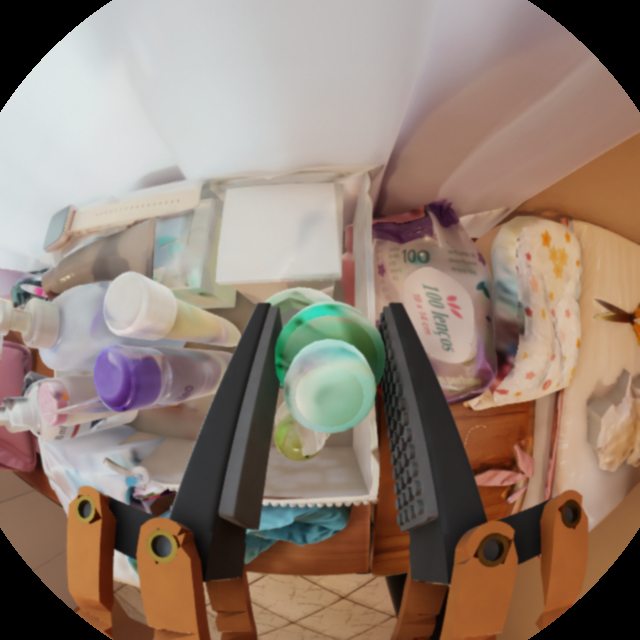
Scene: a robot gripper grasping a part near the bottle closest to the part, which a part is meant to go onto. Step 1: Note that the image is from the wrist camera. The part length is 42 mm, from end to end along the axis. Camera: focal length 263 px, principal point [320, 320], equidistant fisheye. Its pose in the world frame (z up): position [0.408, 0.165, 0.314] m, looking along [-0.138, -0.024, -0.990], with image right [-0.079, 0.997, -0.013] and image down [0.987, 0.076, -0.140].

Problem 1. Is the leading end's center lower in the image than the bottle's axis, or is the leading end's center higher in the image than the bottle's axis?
Lower
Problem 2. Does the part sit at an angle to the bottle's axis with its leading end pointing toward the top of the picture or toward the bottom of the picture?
Up
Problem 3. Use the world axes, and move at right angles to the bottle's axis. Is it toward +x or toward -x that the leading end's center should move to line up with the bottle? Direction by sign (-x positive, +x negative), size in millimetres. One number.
5
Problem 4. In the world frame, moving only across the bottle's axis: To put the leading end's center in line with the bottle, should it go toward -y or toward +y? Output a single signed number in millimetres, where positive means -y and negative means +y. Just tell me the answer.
15
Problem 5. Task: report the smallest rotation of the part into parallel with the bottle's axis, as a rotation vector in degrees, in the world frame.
[0, -16, 0]
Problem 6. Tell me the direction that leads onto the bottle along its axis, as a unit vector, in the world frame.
[0.00, 0.00, -1.00]
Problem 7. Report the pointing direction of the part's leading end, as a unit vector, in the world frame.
[-0.27, 0.00, -0.96]
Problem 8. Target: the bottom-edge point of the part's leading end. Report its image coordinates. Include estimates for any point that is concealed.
[329, 392]
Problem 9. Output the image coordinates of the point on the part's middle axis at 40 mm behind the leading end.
[329, 393]
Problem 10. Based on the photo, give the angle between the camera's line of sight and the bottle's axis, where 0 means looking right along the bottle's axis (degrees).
9 deg
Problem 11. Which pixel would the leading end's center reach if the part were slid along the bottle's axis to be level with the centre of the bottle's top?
[329, 348]
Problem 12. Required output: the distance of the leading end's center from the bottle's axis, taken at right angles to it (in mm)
15 mm
